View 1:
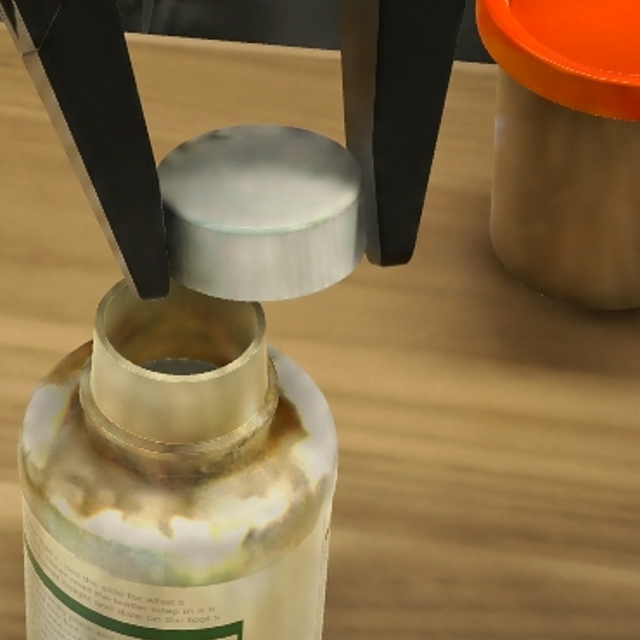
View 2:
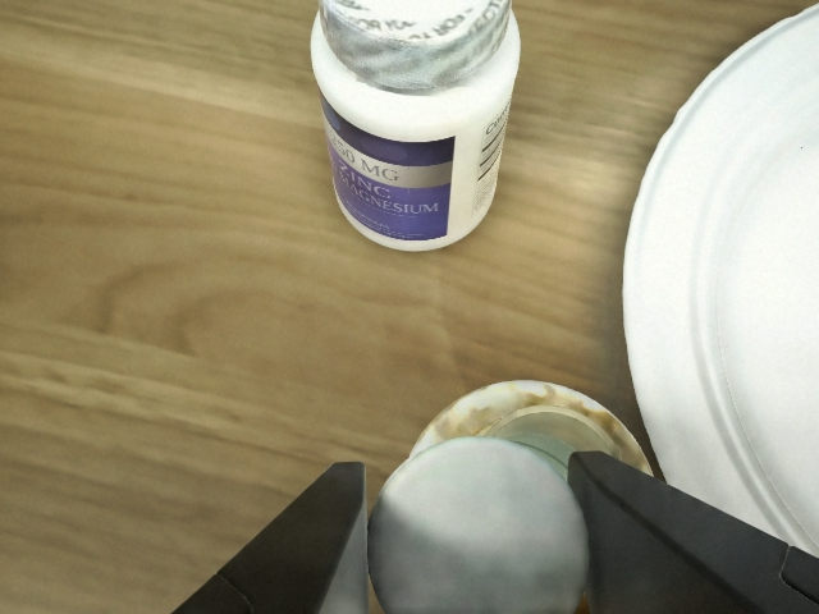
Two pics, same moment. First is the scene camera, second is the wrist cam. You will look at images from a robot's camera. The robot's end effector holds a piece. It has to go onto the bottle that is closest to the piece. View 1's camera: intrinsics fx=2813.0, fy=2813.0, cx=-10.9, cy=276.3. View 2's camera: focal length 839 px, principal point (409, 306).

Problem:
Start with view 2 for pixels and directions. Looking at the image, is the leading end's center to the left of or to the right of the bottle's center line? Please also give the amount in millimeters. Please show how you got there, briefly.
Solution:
Leading end at (470, 544), bottle at (549, 480)
Gap along the axis ≈ 3.7 mm
Pushed straight on, it lands at (469, 547)
Its miss has a component of 83.4 px to the left
Scale that way ≈ 7.38 px/mm
Offset = 83.4 / 7.38 = 11.3 mm
So: left, 11.3 mm
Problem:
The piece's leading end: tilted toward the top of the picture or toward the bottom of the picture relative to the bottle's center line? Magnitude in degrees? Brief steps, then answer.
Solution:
Leading end at (470, 544)
10 mm back along its center line: (478, 549)
If it were straight, that would be at (476, 534)
The difference has a component of 14.6 px toward the bottom of the picture
At about 8.72 px/mm, that's 14.6 / 8.72 = 1.7 mm
Its top leans asin(1.7 / 10) = 10° that way, so its leading end points toward the top of the picture
So: up, 10°
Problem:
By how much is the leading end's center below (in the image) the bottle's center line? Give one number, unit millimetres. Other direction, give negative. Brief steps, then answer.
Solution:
Leading end at (470, 544), bottle at (549, 480)
Gap along the axis ≈ 3.7 mm
Pushed straight on, it lands at (469, 547)
Its miss has a component of 66.7 px toward the bottom of the picture
Scale that way ≈ 7.52 px/mm
Offset = 66.7 / 7.52 = 8.9 mm
So: 8.9
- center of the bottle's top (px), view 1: (180, 320)
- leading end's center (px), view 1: (259, 245)
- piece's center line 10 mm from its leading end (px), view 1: (258, 179)
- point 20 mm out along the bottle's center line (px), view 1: (183, 201)
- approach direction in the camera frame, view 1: [0.03, 0.73, 0.68]
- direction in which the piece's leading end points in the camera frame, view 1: [0.07, 0.83, 0.55]
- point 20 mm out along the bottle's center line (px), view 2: (575, 448)
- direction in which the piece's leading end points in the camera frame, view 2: [-0.02, 0.21, 0.98]
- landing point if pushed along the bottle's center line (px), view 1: (258, 266)
